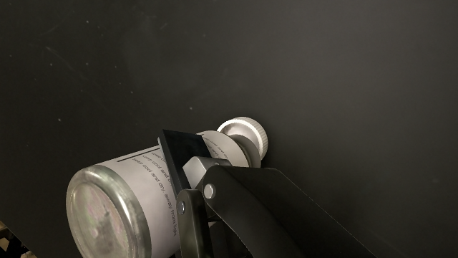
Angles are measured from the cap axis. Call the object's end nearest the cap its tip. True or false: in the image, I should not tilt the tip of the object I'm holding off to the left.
False

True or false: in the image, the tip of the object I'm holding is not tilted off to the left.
True

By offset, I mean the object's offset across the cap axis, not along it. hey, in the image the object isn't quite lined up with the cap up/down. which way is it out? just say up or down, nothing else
down

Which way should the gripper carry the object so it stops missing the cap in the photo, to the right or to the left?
It should carry it to the left.

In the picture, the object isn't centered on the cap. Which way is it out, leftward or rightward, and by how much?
Rightward, 7.8 mm

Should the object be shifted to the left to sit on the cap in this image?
Yes
